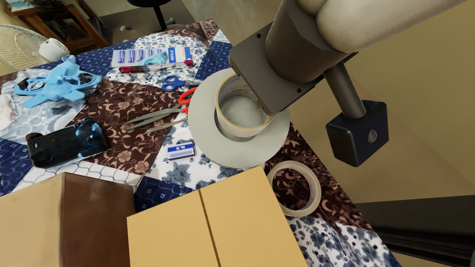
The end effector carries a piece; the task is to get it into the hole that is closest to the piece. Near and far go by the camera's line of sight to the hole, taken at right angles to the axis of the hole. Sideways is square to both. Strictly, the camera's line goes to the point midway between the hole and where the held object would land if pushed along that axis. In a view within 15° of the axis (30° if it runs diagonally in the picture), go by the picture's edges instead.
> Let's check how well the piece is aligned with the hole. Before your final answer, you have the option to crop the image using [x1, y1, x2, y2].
[200, 40, 320, 160]
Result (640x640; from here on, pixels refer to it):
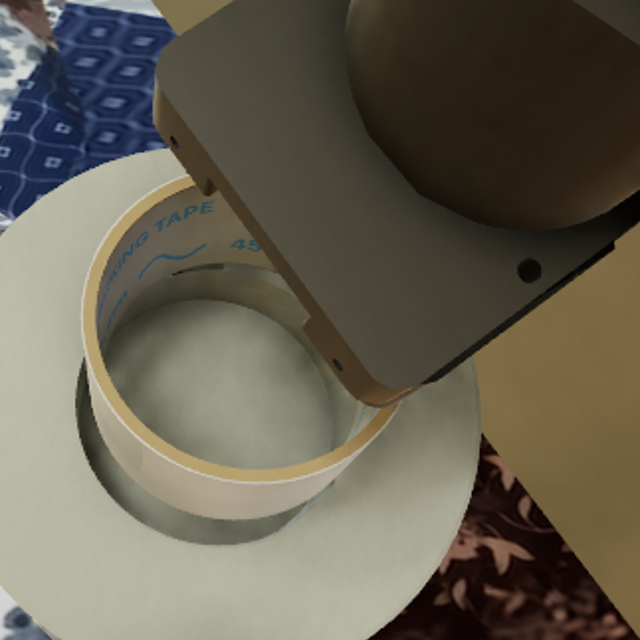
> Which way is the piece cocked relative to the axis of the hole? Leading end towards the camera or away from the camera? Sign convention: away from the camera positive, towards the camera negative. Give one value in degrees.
-4
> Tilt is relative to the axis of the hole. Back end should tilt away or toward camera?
toward
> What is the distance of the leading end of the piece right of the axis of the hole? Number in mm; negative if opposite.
0.3
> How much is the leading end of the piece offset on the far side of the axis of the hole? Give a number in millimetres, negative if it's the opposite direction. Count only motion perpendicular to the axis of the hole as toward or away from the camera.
6.6
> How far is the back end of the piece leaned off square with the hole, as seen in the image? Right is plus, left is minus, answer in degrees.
-4°
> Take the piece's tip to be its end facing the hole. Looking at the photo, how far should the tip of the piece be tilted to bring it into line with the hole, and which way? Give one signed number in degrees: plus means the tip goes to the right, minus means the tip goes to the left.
-4°
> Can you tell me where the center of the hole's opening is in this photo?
[217, 405]
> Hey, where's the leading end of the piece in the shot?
[231, 381]
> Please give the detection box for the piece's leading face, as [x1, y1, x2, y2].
[90, 253, 369, 519]
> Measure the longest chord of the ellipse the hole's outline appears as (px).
282
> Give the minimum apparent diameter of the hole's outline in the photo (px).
272
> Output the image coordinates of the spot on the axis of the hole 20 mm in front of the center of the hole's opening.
[226, 388]
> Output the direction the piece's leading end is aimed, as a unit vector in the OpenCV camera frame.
[-0.08, 0.21, 0.97]
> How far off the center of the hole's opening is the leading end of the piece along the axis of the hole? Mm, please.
Can't tell exactly from nearly end-on: probably 0 to 18 mm. A side view would settle it.
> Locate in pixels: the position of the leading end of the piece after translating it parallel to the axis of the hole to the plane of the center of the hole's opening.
[228, 387]
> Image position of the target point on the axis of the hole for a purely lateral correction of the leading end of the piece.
[220, 400]
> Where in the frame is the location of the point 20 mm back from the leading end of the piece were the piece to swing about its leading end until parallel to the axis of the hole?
[241, 362]
